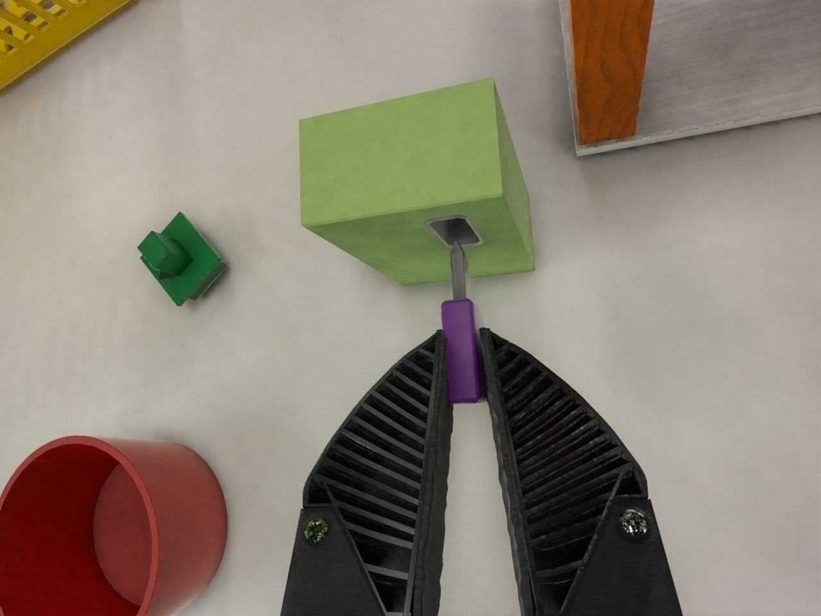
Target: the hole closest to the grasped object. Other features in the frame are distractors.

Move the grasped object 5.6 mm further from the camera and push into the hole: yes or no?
No. That move goes the wrong way. Turn the grasped object 3° anticlockwise, as seen from its rear end. Move the grasped object 5.6 mm nearer to the camera. Then push it straight in.
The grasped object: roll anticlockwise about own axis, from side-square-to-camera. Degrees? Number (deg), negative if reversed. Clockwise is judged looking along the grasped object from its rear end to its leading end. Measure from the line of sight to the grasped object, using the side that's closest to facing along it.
+8
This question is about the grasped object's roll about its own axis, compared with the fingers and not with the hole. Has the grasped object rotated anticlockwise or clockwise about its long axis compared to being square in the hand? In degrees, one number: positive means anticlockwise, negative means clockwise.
+6
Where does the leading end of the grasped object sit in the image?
(458, 244)
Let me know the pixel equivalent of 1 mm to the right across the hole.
3.6
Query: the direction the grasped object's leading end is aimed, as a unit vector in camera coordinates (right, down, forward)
[-0.06, -0.98, 0.17]
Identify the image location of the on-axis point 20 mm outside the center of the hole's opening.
(460, 304)
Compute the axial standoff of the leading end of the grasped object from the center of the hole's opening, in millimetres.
1.6 mm
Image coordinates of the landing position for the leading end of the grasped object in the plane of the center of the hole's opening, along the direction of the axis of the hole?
(457, 238)
